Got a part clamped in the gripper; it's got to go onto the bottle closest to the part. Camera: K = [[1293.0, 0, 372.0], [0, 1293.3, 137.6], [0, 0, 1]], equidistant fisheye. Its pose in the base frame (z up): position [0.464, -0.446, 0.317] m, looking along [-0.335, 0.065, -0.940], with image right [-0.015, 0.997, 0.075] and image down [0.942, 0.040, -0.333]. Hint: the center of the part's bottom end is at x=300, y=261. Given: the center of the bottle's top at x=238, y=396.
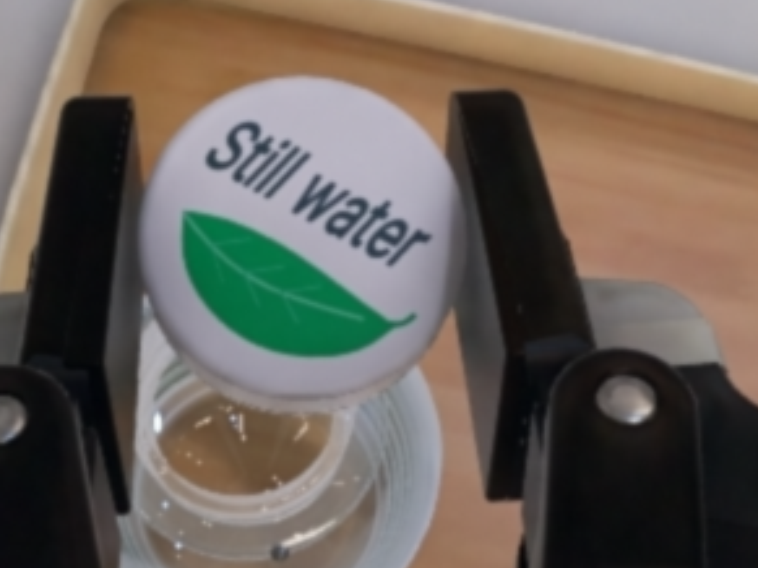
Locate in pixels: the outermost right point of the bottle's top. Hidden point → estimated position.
x=357, y=398
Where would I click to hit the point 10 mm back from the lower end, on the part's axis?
x=301, y=243
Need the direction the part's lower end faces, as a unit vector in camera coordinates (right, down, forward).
[-0.07, 0.27, 0.96]
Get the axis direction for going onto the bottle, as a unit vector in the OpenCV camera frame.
[-0.07, 0.33, 0.94]
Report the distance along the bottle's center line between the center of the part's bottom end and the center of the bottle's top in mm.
Hard to tell when looking along the axis: probably 0 to 11 mm. A look from the side would help.
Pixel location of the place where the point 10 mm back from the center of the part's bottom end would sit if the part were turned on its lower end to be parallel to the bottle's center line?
x=302, y=236
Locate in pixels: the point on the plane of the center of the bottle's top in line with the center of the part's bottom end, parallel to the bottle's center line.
x=299, y=273
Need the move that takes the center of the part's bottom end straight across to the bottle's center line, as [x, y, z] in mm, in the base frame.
[13.9, -6.1, 0.0]
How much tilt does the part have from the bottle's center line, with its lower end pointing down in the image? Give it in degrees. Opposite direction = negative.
-4
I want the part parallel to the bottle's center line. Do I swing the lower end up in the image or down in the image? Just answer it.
Down
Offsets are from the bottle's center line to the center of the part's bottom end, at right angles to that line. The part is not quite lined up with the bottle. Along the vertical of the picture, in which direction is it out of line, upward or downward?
Upward
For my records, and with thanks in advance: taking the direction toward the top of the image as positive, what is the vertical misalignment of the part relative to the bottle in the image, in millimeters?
+13.8 mm
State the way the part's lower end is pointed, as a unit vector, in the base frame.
[-0.07, 0.00, -1.00]
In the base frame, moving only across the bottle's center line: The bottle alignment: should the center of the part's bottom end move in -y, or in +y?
-y
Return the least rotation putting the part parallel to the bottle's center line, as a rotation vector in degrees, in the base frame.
[0, -4, 0]
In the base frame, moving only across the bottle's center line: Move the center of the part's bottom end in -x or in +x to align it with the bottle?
+x
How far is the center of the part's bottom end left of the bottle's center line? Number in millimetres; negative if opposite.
-6.3
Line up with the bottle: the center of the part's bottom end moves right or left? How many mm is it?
Left, 6.3 mm
